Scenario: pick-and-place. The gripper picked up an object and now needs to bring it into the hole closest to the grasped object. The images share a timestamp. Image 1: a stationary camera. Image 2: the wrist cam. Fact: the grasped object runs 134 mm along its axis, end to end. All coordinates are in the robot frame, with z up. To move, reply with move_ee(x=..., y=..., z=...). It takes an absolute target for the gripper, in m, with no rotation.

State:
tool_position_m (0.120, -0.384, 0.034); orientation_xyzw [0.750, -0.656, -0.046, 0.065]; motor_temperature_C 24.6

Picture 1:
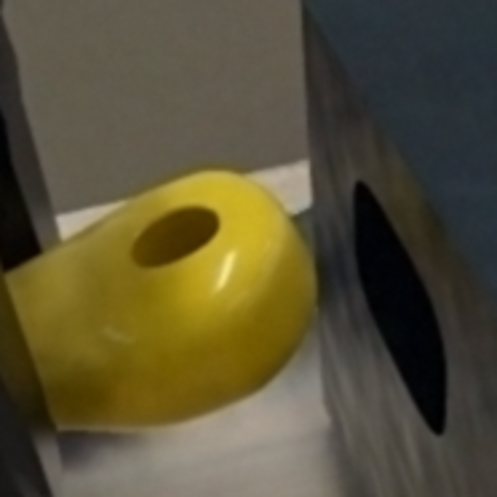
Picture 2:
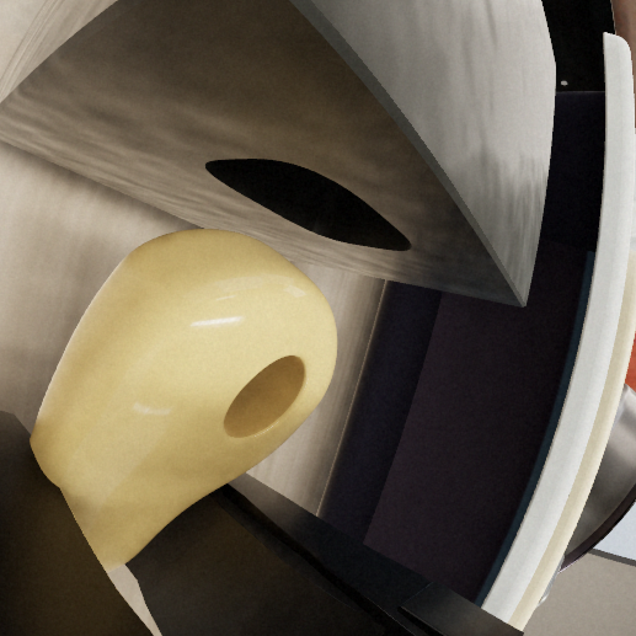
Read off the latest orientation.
[0.750, -0.656, -0.046, 0.065]
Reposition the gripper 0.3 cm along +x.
move_ee(x=0.123, y=-0.384, z=0.034)
